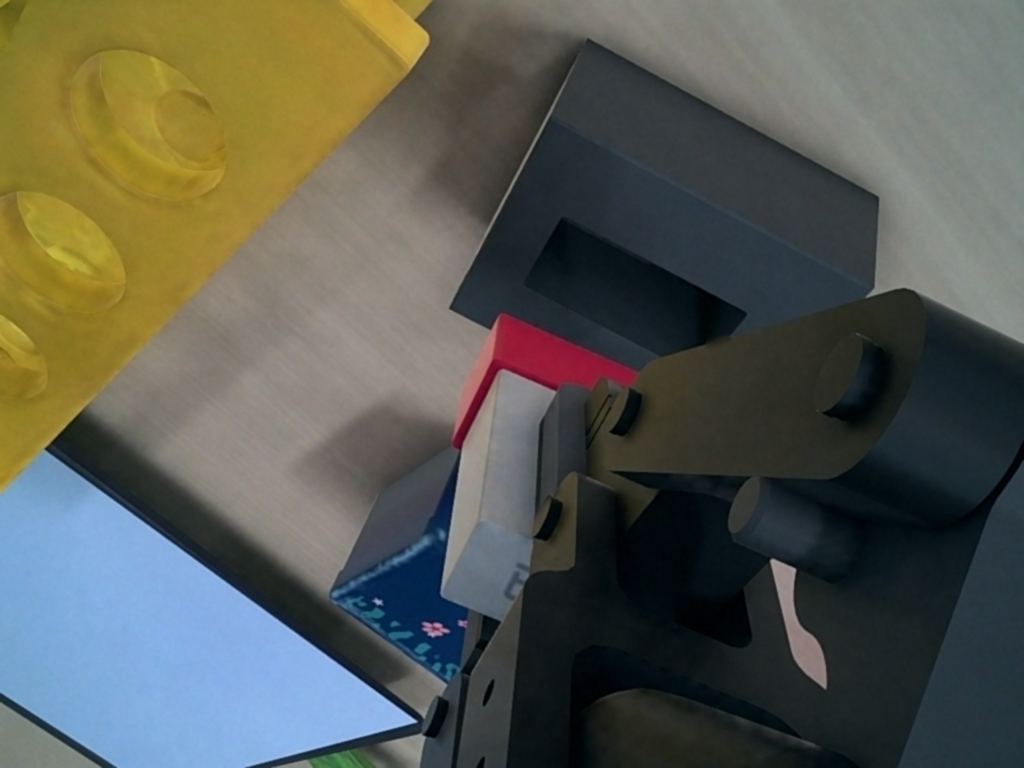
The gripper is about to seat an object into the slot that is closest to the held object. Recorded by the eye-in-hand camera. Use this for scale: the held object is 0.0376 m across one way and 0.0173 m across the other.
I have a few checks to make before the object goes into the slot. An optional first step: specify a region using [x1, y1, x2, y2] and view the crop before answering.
[350, 100, 770, 520]
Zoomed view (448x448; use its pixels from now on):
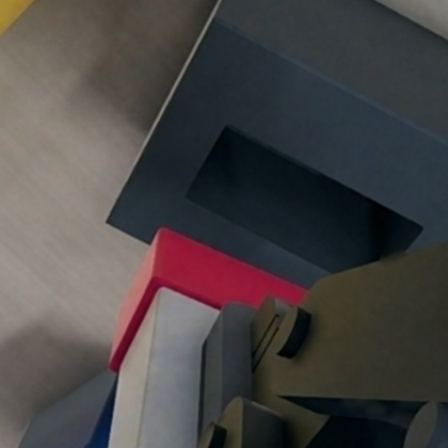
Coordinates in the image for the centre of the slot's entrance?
(301, 211)
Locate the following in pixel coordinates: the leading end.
(241, 313)
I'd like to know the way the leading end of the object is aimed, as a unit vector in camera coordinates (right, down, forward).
[0.04, -0.41, 0.91]
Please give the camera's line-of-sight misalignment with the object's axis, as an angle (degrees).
24.9
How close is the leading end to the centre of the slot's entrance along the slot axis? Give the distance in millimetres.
26.4 mm
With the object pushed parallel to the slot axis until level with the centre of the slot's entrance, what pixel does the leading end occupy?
(273, 217)
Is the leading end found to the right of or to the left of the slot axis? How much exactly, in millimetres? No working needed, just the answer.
4.6 mm left
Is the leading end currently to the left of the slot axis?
yes
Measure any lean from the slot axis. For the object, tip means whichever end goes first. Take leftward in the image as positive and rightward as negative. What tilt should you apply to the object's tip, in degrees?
-8.5°
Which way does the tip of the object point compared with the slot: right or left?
Left
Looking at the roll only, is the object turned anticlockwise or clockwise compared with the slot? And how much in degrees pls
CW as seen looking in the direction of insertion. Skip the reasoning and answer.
1.8° anticlockwise
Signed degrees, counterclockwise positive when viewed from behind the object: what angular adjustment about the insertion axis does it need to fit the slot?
-1.8
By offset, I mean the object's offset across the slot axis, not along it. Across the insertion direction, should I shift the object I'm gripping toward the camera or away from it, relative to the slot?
I should shift it toward the camera.
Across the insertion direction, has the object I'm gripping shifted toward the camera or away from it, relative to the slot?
It has shifted away from the camera.
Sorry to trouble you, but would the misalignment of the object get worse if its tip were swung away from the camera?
Yes
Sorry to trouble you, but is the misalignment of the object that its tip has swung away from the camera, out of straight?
Yes
